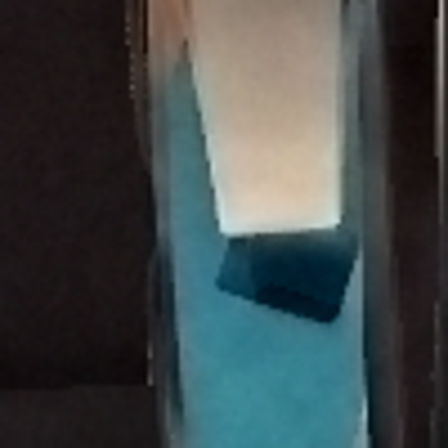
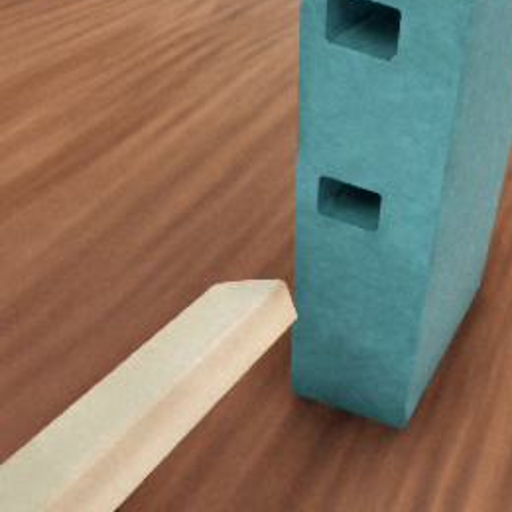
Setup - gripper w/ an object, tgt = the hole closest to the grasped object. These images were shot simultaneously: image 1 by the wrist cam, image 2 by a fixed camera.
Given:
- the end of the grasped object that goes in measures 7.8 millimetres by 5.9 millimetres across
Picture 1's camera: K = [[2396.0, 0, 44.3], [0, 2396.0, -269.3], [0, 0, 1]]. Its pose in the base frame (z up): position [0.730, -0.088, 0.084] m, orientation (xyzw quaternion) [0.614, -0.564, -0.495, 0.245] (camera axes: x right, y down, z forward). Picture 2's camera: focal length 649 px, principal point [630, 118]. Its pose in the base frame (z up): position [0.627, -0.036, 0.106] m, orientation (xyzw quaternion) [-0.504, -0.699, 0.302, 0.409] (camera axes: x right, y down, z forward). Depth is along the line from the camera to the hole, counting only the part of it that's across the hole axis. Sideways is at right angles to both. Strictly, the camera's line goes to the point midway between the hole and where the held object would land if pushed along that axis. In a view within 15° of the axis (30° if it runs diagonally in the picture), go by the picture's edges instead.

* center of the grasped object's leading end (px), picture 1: [277, 190]
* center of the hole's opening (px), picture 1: [288, 261]
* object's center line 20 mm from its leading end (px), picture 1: [267, 115]
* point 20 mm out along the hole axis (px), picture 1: [277, 181]
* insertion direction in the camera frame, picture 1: [0.13, 0.45, 0.88]
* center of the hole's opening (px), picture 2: [348, 204]
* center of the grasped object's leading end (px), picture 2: [263, 296]
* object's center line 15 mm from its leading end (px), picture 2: [148, 404]
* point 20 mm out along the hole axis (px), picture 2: [248, 310]
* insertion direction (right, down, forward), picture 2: [0.16, -0.46, 0.88]
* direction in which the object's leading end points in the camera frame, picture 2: [0.17, -0.39, 0.90]
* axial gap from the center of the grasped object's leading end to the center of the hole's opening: 18 mm
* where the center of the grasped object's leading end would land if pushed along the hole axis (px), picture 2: [349, 204]
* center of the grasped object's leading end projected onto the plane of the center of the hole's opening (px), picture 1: [287, 261]
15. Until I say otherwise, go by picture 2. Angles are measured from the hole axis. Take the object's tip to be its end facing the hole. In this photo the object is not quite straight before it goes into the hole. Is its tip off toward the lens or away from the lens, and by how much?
Away from the lens, 2°
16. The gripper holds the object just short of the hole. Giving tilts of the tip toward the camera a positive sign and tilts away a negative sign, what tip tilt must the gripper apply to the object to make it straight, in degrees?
+2°
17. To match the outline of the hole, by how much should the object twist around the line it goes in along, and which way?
Clockwise, 20°.
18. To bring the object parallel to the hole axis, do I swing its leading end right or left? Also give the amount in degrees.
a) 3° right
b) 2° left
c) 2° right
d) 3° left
d
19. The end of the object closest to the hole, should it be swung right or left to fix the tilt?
It should be swung left.
